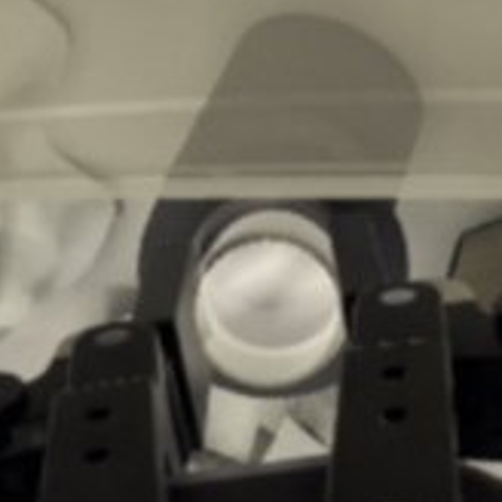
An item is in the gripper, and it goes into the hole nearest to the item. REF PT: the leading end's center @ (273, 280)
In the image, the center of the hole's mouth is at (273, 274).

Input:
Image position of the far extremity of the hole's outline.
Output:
(275, 348)
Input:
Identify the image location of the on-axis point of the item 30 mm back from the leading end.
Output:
(269, 303)
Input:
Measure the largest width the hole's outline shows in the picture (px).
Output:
157 px
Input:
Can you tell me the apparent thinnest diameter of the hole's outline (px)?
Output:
149 px
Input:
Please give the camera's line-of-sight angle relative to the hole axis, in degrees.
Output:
17°
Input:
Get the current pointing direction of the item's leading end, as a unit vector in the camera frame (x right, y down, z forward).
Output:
[0.03, -0.18, 0.98]
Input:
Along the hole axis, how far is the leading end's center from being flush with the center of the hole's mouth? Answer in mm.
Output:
4.6 mm
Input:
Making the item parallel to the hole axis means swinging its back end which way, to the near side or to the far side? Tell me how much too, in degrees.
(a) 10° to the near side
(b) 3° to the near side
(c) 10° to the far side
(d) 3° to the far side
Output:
c
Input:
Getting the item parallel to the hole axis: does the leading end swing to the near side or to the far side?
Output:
near side
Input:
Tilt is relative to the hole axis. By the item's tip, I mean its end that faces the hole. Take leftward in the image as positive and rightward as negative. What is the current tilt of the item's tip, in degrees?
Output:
-2°
